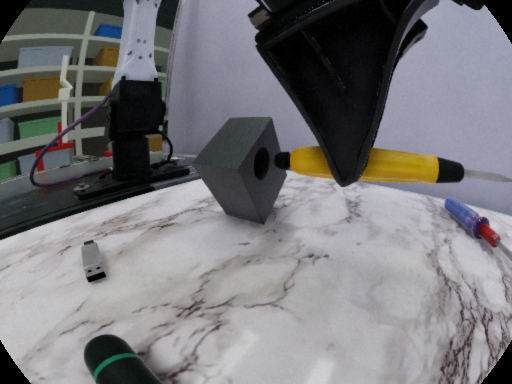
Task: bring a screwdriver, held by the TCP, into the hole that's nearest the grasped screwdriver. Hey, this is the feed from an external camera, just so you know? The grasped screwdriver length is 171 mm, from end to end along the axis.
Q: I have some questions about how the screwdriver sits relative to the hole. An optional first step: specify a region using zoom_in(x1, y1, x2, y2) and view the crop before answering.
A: zoom_in(220, 100, 320, 200)
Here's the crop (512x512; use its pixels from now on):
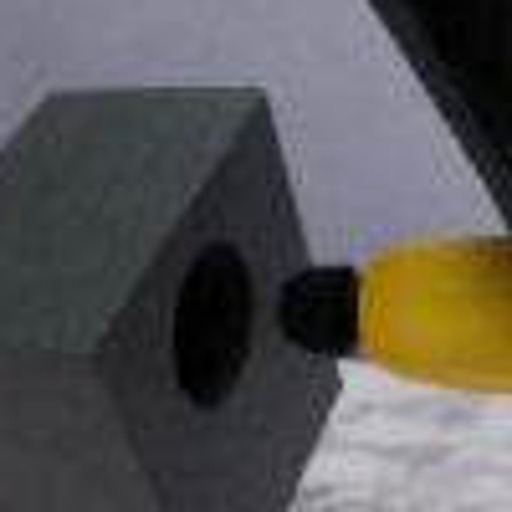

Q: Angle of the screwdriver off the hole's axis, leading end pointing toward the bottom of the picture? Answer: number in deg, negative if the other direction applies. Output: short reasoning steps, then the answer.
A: Leading end at [287, 310]
20 mm back along its center line: [431, 313]
If it were straight, that would be at [431, 327]
The difference has a component of 13.6 px toward the top of the picture
At about 7.97 px/mm, that's 13.6 / 7.97 = 1.7 mm
Its tail end leans asin(1.7 / 20) = 5° that way, so its leading end points toward the bottom of the picture
So: 5

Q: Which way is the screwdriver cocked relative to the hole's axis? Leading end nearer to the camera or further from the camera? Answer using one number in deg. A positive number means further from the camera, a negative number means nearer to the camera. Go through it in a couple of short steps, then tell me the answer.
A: If it were straight, the screwdriver would be seen about 66° from end-on
It's seen about 65° from end-on
Its tail end leans 66 - 65 = 1° nearer to the camera, so its leading end points further from the camera
So: 1
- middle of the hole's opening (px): [215, 325]
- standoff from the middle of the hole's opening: 10.6 mm
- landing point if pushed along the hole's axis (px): [216, 303]
